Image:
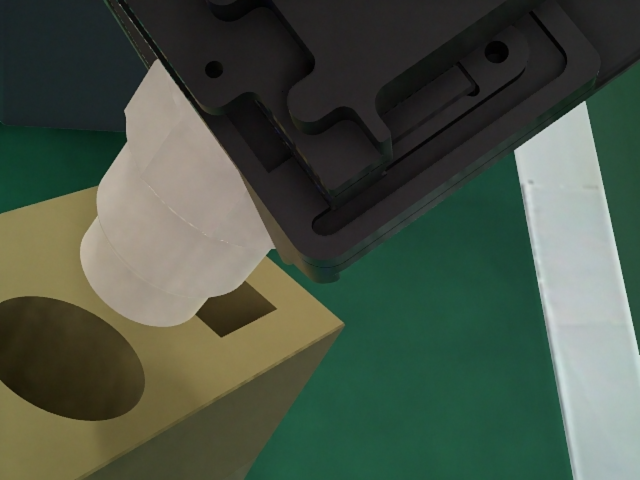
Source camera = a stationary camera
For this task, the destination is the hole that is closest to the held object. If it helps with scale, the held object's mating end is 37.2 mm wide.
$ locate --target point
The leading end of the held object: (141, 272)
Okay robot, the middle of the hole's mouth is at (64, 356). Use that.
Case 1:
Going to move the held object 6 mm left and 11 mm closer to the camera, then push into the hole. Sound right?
No. Tilt the held object's rear end 5.9° left and 10.3° farther from the camera, pivoting on its leading end. Then make that move, and guide it straight in.
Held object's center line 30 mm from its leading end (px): (205, 187)
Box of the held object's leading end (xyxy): [78, 219, 201, 328]
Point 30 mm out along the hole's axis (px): (118, 254)
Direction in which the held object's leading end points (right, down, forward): [-0.53, 0.60, 0.60]
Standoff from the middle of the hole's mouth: 21 mm
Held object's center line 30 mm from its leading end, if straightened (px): (199, 167)
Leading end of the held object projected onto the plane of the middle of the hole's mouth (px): (103, 342)
